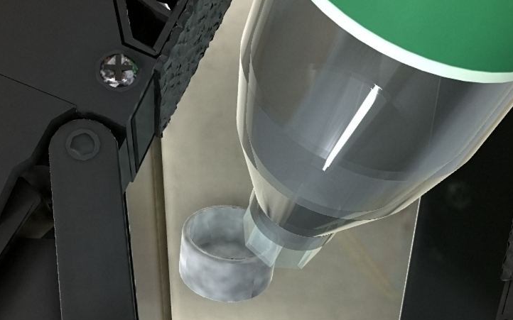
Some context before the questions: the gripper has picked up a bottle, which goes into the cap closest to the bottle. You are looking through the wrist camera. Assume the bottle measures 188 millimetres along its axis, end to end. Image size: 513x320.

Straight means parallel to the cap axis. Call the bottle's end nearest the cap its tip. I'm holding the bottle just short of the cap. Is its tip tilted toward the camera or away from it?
Away from the camera.
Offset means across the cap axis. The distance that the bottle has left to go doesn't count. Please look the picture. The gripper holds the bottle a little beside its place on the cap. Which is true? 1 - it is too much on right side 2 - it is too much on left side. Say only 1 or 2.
1
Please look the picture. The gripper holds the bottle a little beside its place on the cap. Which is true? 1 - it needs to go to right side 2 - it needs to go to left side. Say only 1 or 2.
2
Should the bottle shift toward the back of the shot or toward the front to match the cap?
Toward the back
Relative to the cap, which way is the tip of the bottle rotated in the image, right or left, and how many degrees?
Left, 10 degrees
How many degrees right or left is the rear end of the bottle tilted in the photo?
10° right.
